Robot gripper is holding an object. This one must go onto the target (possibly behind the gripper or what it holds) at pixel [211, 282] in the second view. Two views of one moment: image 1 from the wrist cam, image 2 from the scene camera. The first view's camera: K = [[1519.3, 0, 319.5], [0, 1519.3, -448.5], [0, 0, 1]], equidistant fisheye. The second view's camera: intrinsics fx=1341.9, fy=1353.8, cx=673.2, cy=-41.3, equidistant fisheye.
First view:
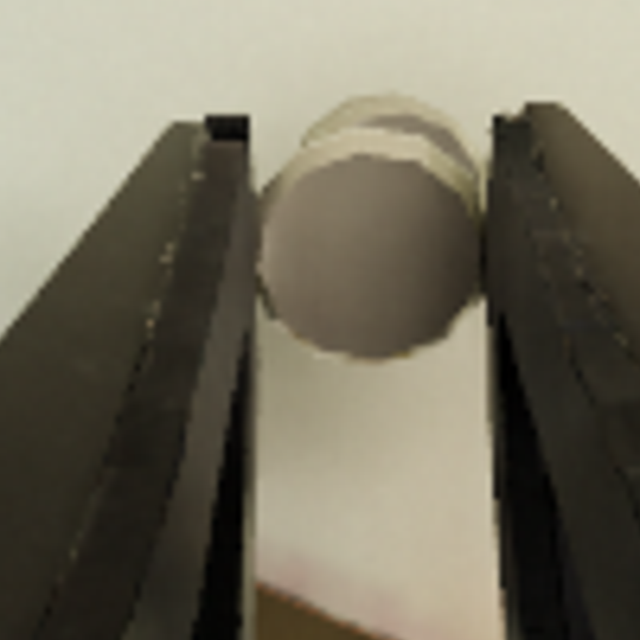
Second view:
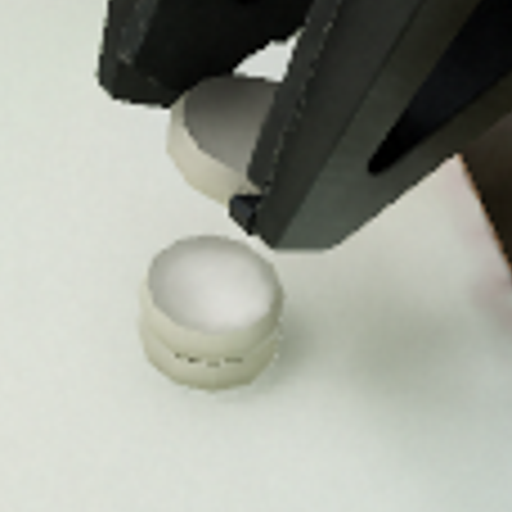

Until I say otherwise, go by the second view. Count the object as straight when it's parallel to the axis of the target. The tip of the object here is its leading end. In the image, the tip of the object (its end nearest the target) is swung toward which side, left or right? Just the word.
left
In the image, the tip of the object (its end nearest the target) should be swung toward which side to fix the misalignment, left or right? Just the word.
right
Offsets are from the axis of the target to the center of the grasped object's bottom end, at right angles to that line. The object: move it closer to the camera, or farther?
Farther
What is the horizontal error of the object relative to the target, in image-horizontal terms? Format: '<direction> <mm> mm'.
right 2.8 mm
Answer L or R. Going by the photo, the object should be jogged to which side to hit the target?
L
